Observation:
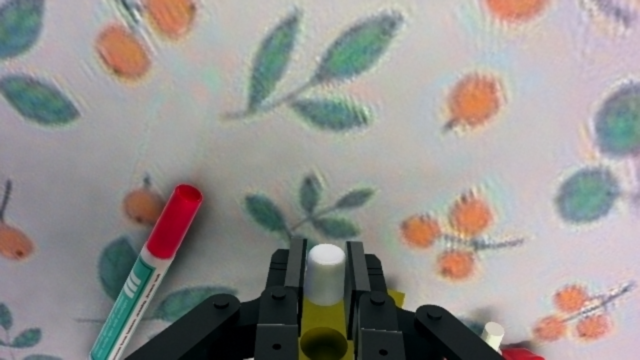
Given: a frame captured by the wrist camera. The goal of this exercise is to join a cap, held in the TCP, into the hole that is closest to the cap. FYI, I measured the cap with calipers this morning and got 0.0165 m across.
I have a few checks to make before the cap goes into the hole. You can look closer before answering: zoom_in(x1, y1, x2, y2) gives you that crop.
zoom_in(220, 190, 390, 360)
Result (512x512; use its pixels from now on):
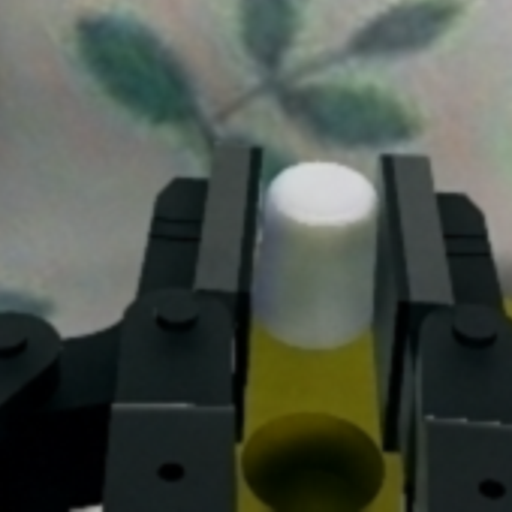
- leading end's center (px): [313, 307]
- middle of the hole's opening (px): [313, 464]
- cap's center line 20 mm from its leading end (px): [322, 190]
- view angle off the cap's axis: 48 degrees
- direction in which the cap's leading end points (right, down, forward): [-0.05, 0.87, 0.50]
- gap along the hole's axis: 33.2 mm
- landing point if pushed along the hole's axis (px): [296, 483]
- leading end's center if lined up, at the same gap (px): [331, 289]

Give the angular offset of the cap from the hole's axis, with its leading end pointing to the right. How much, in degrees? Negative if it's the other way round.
1

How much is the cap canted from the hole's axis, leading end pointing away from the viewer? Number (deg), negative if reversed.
2

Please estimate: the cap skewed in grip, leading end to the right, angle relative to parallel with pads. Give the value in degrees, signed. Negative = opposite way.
0

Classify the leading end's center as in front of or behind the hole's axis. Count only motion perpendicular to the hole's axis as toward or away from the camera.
in front

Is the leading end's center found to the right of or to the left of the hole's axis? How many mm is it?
left, 2.1 mm
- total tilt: 2 degrees
